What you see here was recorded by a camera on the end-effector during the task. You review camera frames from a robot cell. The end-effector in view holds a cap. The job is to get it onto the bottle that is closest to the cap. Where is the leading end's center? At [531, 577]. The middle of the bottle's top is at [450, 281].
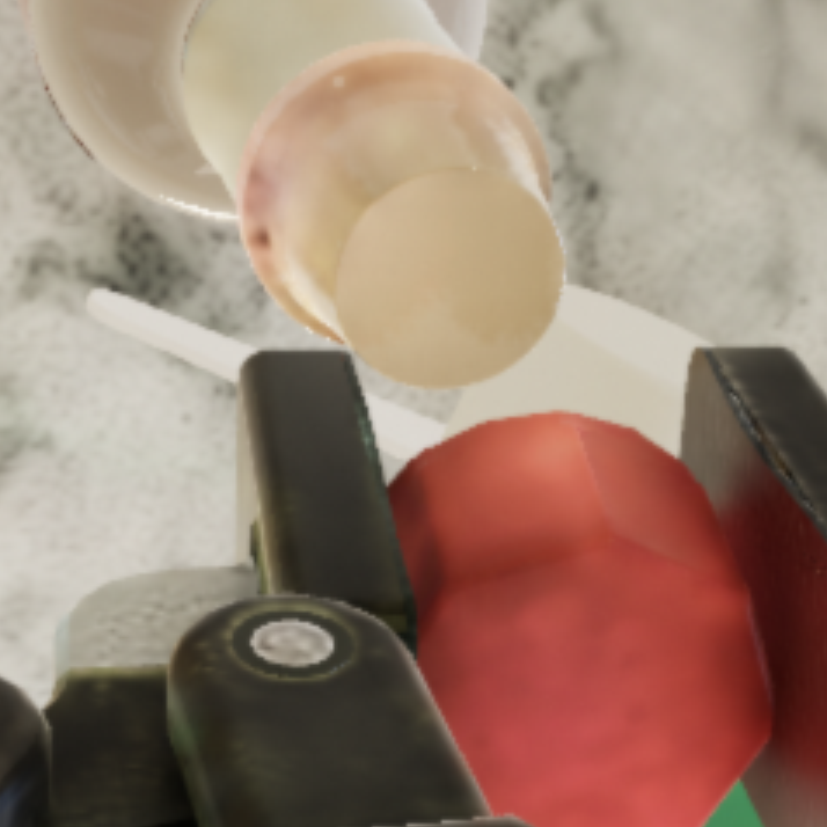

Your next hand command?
Tilt the cap's tail end 5° right and 7° up in the image, pivoting on its leading end. Shift the cap 2.7 mm right and 7.2 mm up in the image. Then guide it straight on.
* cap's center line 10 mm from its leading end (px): [559, 671]
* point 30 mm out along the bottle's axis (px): [557, 440]
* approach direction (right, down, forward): [-0.12, -0.33, 0.94]
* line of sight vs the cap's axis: 36°
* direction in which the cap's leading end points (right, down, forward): [-0.04, -0.45, 0.89]
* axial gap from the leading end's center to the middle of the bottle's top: 34.9 mm
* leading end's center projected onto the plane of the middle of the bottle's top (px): [412, 371]
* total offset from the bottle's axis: 7.7 mm
